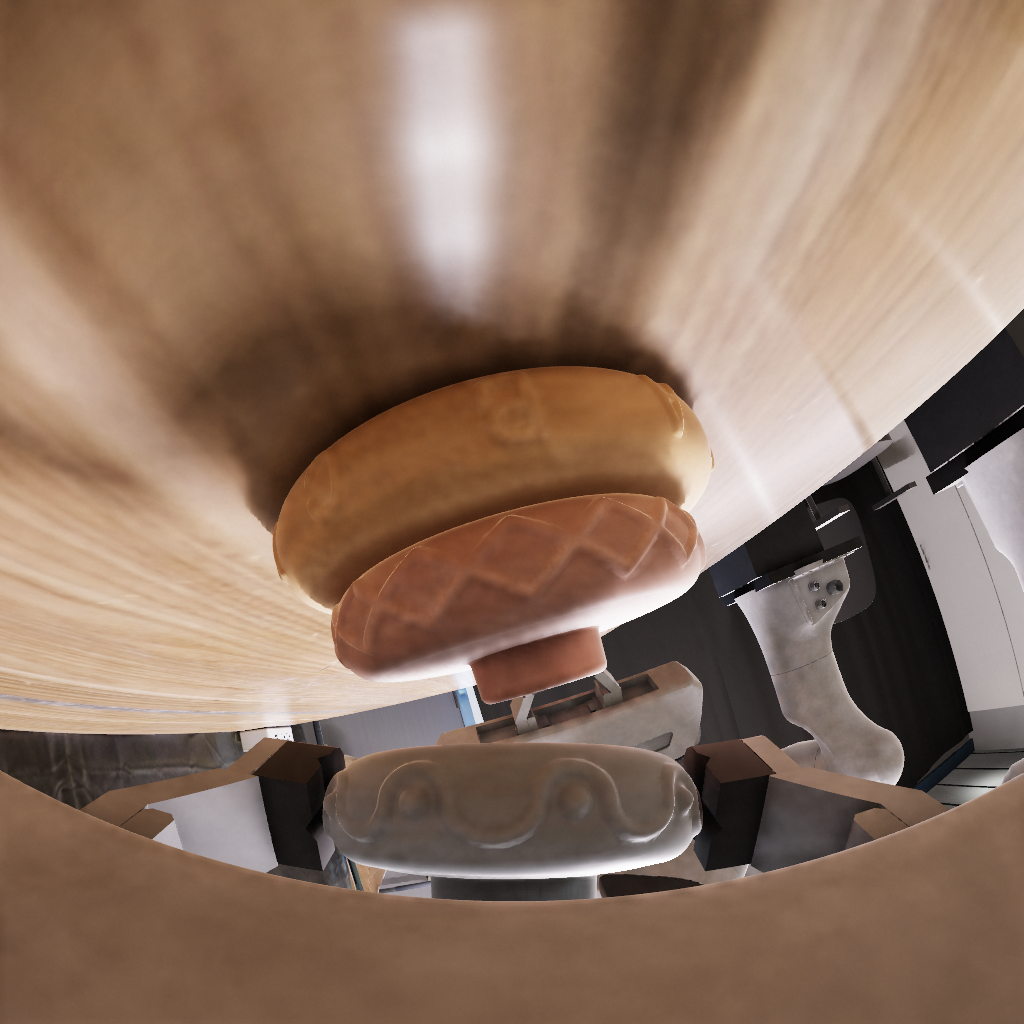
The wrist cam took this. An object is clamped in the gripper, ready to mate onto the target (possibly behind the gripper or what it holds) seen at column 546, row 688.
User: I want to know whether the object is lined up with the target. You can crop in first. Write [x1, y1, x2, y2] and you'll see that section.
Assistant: [110, 404, 730, 1024]
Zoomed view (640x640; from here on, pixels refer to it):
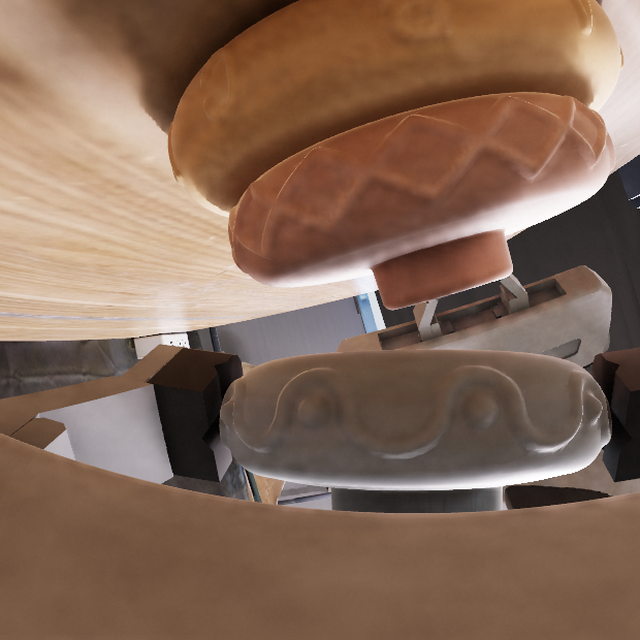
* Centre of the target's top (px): [450, 294]
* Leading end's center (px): [415, 383]
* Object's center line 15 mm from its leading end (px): [416, 470]
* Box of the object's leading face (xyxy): [247, 343, 583, 404]
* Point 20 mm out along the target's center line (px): [479, 390]
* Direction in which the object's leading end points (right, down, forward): [-0.01, -0.77, 0.64]
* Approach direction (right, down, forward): [-0.27, -0.90, 0.34]
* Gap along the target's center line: 13.0 mm
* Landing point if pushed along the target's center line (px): [394, 310]
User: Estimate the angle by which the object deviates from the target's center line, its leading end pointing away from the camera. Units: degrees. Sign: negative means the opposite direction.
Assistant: 20
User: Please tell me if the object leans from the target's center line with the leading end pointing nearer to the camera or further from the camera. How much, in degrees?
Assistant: 20° further
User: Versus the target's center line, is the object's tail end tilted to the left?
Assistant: Yes
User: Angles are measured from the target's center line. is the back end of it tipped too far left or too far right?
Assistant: left
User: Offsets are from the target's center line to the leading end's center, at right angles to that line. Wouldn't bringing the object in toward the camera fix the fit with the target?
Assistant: No
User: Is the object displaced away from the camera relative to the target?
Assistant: No
